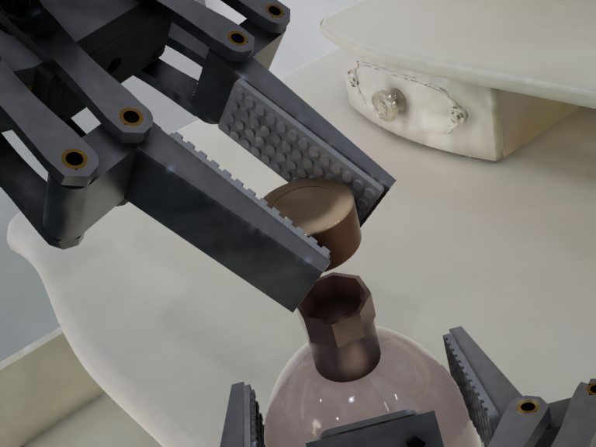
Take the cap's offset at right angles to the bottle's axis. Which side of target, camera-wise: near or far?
Far.

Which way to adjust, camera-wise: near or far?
Near.

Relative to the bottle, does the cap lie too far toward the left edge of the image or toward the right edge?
It lies too far toward the left edge.
